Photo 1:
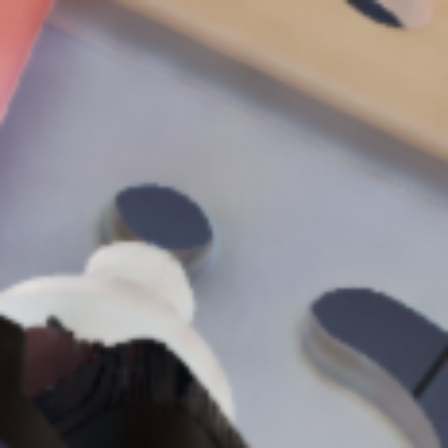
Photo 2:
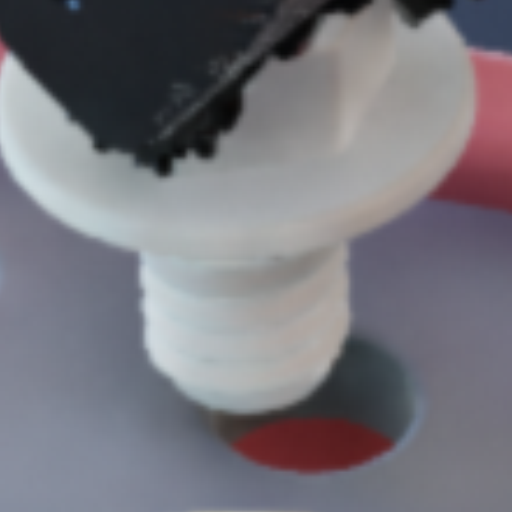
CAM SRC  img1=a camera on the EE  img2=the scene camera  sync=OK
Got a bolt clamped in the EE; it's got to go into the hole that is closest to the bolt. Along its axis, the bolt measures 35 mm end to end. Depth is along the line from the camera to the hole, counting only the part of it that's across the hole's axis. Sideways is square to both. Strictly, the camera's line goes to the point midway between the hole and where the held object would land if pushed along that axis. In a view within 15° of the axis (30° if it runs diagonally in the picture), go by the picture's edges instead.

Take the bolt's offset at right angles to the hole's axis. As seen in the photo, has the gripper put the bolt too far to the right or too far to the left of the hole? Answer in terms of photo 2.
It has put it too far to the left.

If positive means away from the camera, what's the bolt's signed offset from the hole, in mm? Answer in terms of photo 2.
+1 mm

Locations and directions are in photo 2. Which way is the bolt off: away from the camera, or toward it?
away

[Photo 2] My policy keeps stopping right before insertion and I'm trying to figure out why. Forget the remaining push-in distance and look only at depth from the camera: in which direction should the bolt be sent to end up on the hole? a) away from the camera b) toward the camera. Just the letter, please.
b
